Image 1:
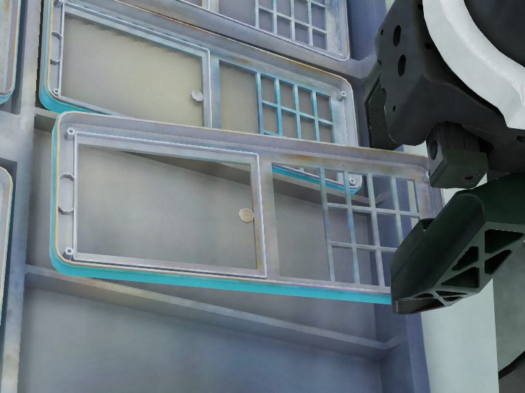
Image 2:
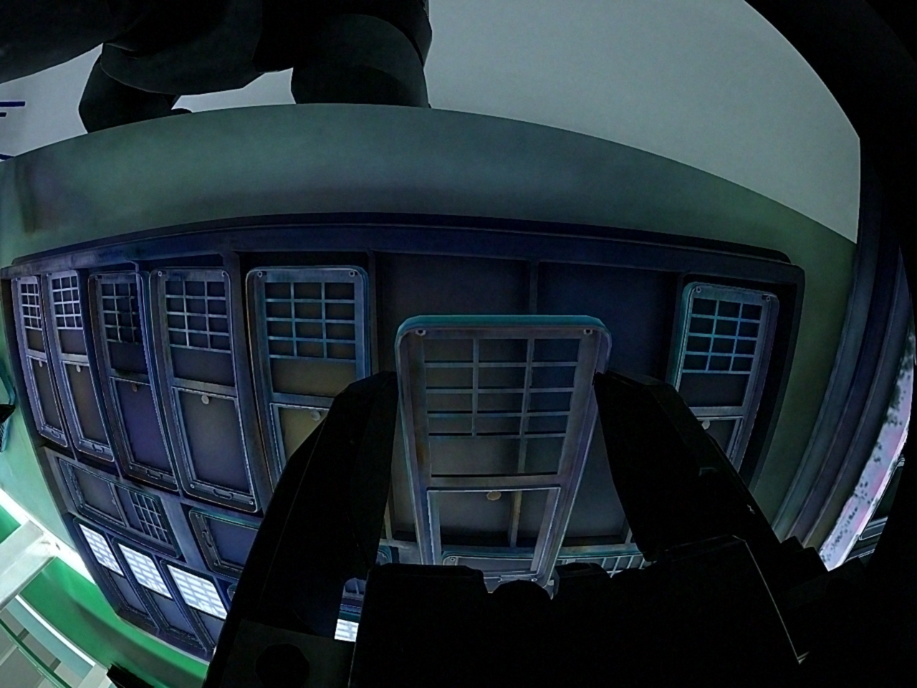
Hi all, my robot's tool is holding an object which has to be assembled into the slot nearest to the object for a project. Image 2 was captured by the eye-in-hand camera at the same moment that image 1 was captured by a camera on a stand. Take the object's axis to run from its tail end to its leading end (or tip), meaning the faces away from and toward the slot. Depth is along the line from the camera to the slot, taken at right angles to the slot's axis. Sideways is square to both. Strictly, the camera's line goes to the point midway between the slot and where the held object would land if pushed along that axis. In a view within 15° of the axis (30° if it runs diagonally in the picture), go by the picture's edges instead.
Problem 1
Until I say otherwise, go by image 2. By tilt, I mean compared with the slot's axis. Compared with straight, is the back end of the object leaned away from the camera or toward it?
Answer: Away from the camera
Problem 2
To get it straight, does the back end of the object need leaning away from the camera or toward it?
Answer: Toward the camera
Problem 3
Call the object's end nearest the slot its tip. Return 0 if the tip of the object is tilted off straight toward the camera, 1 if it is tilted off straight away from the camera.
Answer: 0
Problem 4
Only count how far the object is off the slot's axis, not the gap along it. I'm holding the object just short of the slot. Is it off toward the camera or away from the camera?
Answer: It's off away from the camera.
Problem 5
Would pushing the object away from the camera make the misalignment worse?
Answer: Yes
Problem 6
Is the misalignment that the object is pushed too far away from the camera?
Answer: Yes
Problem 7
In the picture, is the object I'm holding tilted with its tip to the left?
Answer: Yes
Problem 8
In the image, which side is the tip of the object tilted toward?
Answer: Left
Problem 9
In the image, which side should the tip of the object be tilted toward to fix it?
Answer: Right
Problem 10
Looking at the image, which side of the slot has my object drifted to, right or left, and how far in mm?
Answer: Right, 17 mm
